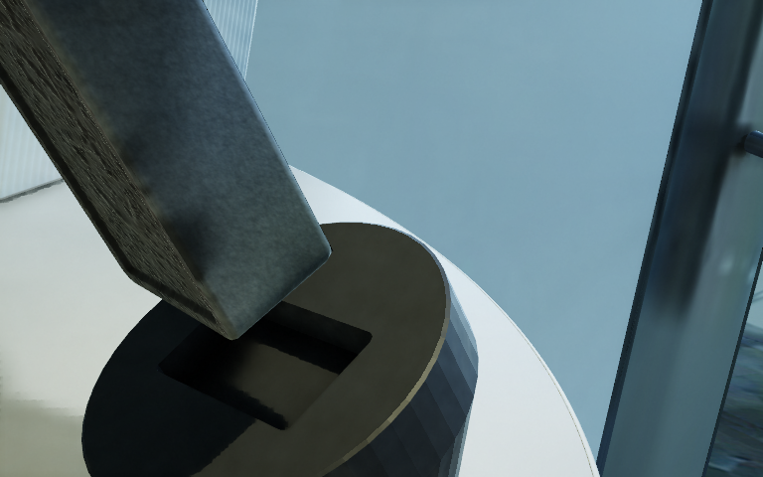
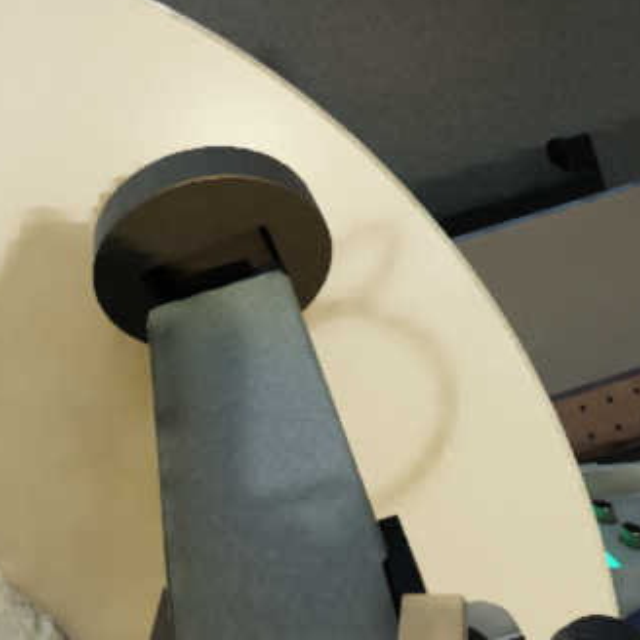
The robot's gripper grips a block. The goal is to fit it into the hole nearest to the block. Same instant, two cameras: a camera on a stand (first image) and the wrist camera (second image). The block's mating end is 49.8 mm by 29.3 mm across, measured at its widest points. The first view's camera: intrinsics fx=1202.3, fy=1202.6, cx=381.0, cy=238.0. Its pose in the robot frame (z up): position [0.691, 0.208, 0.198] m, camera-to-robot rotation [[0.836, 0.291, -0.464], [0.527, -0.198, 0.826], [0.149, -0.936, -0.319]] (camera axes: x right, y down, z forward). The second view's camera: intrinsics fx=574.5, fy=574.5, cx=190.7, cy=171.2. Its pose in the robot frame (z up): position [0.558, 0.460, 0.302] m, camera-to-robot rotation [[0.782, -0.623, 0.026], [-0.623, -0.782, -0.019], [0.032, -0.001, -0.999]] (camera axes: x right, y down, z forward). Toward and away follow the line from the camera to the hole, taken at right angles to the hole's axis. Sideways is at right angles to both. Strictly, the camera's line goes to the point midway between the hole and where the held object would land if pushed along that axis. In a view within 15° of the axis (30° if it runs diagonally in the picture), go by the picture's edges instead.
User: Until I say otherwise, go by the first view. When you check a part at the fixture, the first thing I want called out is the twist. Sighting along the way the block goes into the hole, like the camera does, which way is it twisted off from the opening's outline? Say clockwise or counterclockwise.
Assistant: clockwise
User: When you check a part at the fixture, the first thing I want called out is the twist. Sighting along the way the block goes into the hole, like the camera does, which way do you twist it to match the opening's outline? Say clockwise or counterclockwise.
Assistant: counterclockwise
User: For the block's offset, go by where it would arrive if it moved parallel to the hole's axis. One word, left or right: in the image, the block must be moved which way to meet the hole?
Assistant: left
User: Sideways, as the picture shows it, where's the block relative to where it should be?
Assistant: Too far right
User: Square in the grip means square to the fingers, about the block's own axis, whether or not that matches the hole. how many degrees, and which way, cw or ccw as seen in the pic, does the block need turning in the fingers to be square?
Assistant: 5° ccw
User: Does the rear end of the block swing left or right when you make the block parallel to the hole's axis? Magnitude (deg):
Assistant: Left, 1°
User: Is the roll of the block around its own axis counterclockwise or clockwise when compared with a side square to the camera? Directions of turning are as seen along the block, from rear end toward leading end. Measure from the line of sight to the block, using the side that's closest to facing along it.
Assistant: Counterclockwise
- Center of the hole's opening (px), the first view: (260, 352)
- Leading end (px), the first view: (231, 273)
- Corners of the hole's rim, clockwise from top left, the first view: (153, 369), (239, 285), (376, 334), (285, 432)
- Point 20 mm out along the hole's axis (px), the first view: (221, 290)
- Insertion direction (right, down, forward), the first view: [0.37, 0.74, 0.55]
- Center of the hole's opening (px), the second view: (215, 274)
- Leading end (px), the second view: (225, 312)
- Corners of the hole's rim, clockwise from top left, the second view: (138, 274), (264, 223), (288, 275), (171, 321)
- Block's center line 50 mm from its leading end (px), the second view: (255, 447)
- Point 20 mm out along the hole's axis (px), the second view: (224, 314)
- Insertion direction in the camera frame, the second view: [-0.13, -0.57, 0.81]
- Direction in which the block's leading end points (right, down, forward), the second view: [-0.12, -0.56, 0.82]
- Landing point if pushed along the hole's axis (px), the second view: (215, 267)
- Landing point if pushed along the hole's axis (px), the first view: (273, 343)
